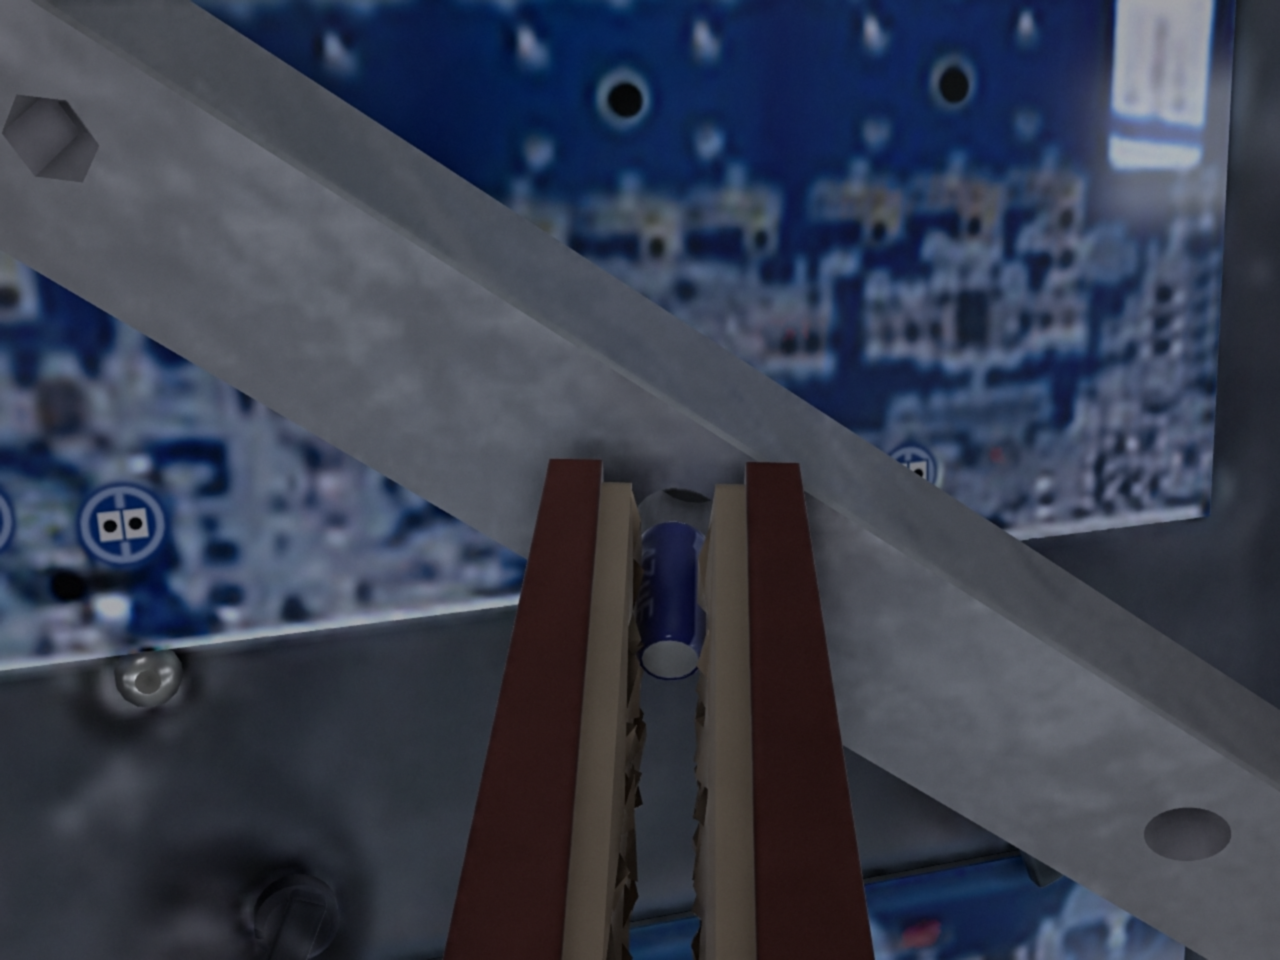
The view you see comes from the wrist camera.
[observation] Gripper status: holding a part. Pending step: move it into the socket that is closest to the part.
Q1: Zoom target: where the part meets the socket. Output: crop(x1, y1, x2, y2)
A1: crop(540, 440, 800, 700)
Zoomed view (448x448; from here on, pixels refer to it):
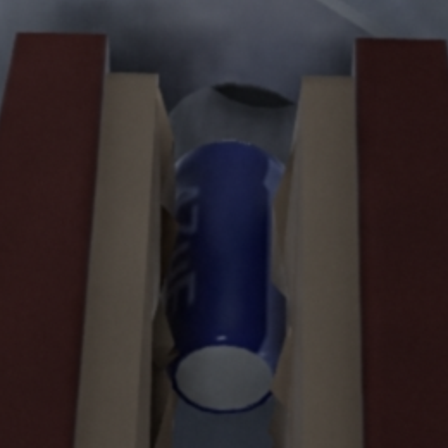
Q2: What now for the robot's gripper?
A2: Swing the part's rear end 8° left and 3° to the near side, pivoting on its leading end. Then guide it straight in.
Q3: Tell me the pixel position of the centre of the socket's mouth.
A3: [241, 145]
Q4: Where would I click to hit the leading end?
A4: [229, 175]
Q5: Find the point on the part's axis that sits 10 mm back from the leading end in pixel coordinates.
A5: [224, 360]
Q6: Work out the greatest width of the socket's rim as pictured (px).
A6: 159
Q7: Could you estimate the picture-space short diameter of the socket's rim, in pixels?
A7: 119
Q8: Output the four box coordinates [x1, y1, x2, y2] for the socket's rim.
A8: [163, 83, 320, 205]
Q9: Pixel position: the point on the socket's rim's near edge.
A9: [254, 85]
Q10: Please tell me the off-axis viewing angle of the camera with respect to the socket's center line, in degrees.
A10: 41
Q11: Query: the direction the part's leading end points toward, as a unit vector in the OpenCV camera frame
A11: [0.04, -0.67, 0.74]
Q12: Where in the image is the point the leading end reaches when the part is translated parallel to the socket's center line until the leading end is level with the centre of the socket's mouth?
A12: [235, 146]
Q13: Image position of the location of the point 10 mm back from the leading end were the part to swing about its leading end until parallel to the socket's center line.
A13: [192, 346]
